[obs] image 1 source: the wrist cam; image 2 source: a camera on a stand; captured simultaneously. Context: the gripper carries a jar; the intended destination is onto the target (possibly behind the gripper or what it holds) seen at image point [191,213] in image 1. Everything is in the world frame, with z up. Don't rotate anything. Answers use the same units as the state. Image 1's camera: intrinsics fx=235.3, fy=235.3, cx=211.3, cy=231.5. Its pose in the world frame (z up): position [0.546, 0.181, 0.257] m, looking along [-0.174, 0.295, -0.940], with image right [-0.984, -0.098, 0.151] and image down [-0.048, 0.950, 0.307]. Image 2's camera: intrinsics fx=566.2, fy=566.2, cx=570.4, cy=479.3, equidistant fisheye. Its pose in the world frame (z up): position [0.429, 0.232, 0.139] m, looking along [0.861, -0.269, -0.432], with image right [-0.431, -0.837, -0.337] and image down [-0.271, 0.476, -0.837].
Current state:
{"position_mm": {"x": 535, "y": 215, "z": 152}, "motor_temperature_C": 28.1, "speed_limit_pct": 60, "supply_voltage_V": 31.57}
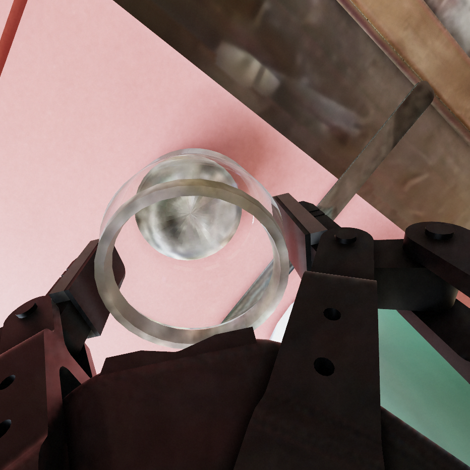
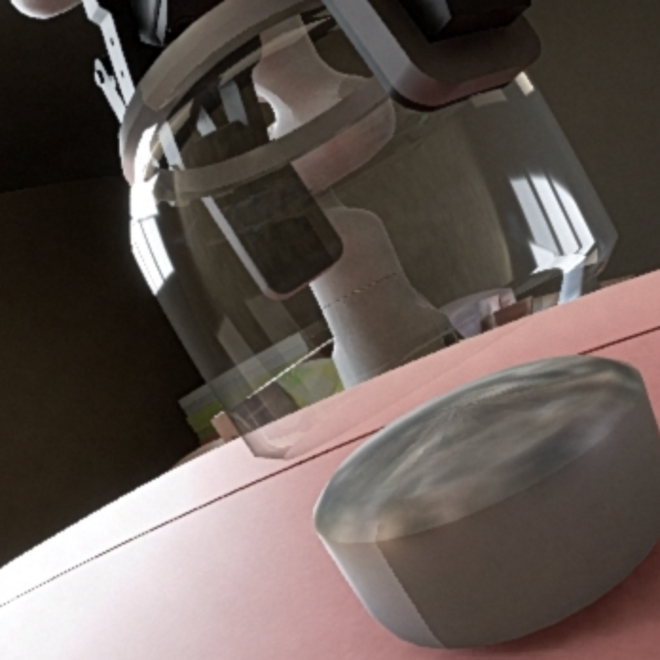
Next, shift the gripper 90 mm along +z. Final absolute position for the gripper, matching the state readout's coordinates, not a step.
{"x": 535, "y": 215, "z": 242}
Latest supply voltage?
31.57 V
